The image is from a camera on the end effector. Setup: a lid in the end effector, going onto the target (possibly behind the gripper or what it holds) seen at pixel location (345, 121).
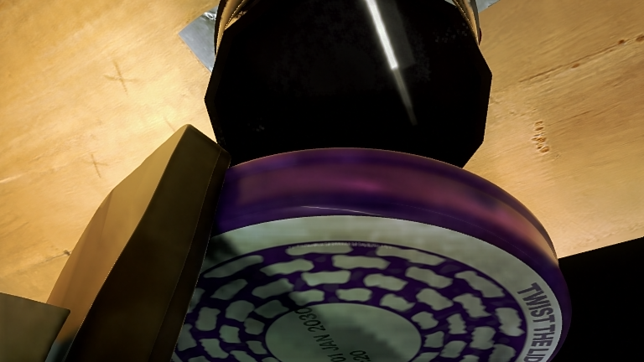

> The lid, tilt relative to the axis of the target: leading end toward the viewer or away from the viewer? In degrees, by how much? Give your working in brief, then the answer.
Leading end at (342, 301)
10 mm back along its center line: (342, 360)
If it were straight, that would be at (342, 357)
The difference has a component of 3.6 px away from the viewer
At about 3.63 px/mm, that's 3.6 / 3.63 = 1.0 mm
Its rear end leans asin(1.0 / 10) = 6° that way, so its leading end points toward the viewer
Final answer: toward, 6°
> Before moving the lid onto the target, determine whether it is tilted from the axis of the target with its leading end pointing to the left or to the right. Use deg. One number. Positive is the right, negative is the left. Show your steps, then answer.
Leading end at (342, 301)
10 mm back along its center line: (342, 360)
If it were straight, that would be at (342, 357)
The difference has a component of 0.0 px to the right
At about 6.69 px/mm, that's 0.0 / 6.69 = 0.0 mm
Its rear end leans asin(0.0 / 10) = 0° that way
Final answer: 0
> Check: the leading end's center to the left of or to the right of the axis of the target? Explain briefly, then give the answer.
Leading end at (342, 301), target at (345, 121)
Gap along the axis ≈ 35.7 mm
Pushed straight on, it lands at (342, 175)
Its miss has a component of 3.9 px to the left
Scale that way ≈ 4.46 px/mm
Offset = 3.9 / 4.46 = 0.9 mm
Final answer: left
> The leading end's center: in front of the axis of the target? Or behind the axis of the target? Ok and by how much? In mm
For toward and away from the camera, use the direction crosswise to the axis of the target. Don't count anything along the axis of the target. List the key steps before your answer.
Leading end at (342, 301), target at (345, 121)
Gap along the axis ≈ 35.7 mm
Pushed straight on, it lands at (342, 175)
Its miss has a component of 53.5 px away from the viewer
Scale that way ≈ 3.74 px/mm
Offset = 53.5 / 3.74 = 14.3 mm
Final answer: behind, 14.3 mm
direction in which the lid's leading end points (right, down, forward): [0.03, -0.68, 0.73]
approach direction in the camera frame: [0.04, -0.60, 0.80]
